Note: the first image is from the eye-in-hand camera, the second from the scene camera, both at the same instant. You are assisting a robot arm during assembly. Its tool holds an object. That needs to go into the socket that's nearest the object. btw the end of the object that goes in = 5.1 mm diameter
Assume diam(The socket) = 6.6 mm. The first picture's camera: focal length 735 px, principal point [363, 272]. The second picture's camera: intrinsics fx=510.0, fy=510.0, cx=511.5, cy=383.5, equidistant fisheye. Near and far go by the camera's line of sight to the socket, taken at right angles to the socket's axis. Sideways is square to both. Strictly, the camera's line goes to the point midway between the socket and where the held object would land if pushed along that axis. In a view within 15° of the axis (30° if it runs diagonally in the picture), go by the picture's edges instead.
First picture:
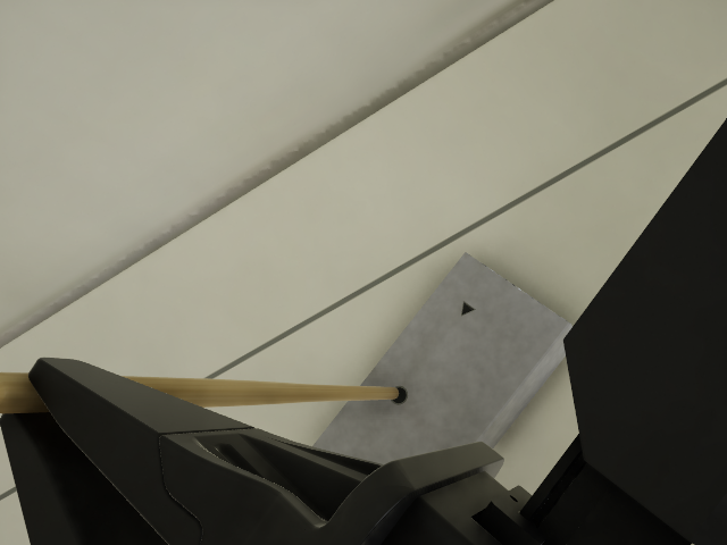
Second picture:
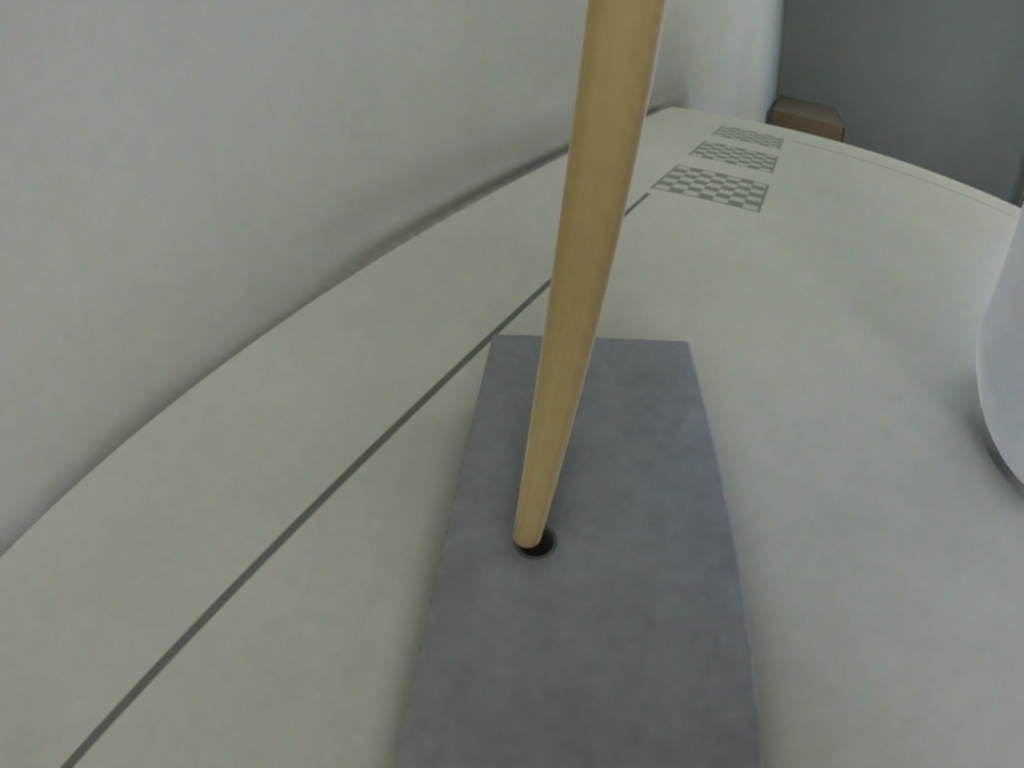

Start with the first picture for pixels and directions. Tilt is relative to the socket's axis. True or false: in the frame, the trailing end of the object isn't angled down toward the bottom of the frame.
False
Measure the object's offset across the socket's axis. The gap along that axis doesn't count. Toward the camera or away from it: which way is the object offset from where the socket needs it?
Away
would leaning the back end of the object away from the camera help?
yes
